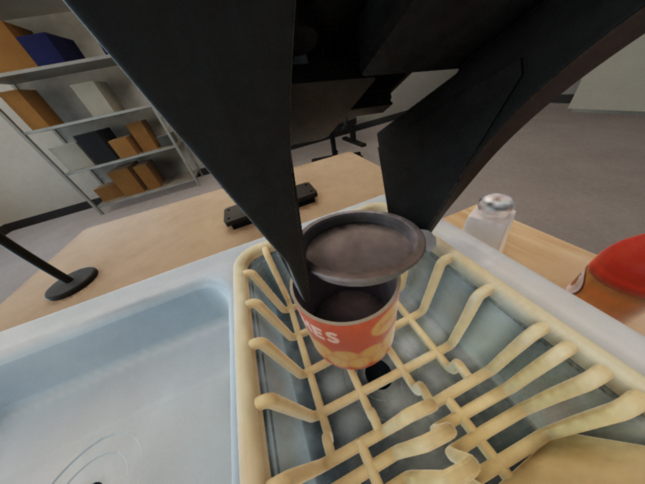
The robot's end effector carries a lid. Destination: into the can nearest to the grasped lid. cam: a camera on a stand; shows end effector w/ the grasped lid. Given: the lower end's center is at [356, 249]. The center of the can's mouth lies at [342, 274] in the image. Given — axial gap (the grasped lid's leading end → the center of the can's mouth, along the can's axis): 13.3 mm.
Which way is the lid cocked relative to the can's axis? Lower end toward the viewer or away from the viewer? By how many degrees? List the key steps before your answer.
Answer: Lower end at [356, 249]
10 mm back along its center line: [355, 233]
If it were straight, that would be at [355, 234]
The difference has a component of 1.5 px away from the viewer
At about 1.19 px/mm, that's 1.5 / 1.19 = 1.3 mm
Its rear end leans asin(1.3 / 10) = 7° that way, so its lower end points toward the viewer
Answer: toward, 7°

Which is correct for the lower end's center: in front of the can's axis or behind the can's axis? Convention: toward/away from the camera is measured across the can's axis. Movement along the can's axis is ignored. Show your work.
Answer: Lower end at [356, 249], can at [342, 274]
Gap along the axis ≈ 13.3 mm
Pushed straight in, it lands at [358, 265]
Its miss has a component of 6.9 px away from the viewer
Scale that way ≈ 1.3 px/mm
Offset = 6.9 / 1.3 = 5.3 mm
Answer: behind

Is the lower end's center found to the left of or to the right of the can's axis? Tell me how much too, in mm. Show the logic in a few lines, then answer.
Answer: Lower end at [356, 249], can at [342, 274]
Gap along the axis ≈ 13.3 mm
Pushed straight in, it lands at [358, 265]
Its miss has a component of 16.1 px to the right
Scale that way ≈ 1.74 px/mm
Offset = 16.1 / 1.74 = 9.3 mm
Answer: right, 9.3 mm
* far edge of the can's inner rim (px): [340, 241]
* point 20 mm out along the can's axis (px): [338, 248]
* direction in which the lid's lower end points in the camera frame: [0.13, 0.84, 0.53]
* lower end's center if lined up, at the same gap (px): [340, 257]
